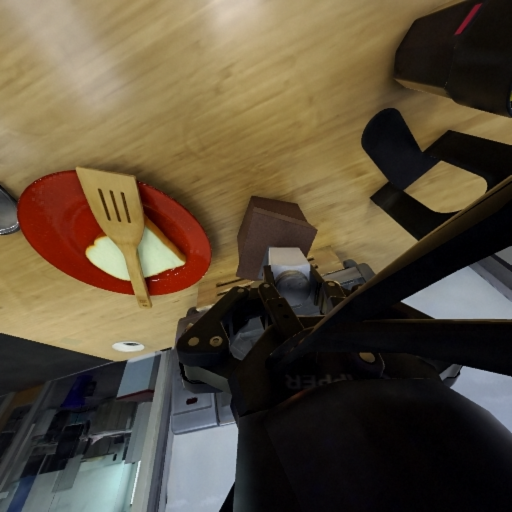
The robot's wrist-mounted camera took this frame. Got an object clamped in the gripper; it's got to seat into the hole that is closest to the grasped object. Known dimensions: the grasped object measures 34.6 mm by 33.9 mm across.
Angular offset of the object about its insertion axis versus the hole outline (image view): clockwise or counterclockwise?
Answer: counterclockwise
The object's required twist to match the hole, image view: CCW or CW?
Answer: CW
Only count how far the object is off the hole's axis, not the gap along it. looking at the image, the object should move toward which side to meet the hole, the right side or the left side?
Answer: the left side
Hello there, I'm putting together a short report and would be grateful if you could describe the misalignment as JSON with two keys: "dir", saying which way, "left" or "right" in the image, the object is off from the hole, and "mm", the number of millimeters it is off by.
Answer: {"dir": "right", "mm": 5.6}
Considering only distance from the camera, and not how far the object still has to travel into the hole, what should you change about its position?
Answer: Move it farther from the camera
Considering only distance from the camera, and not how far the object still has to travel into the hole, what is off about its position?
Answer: It is too close to the camera
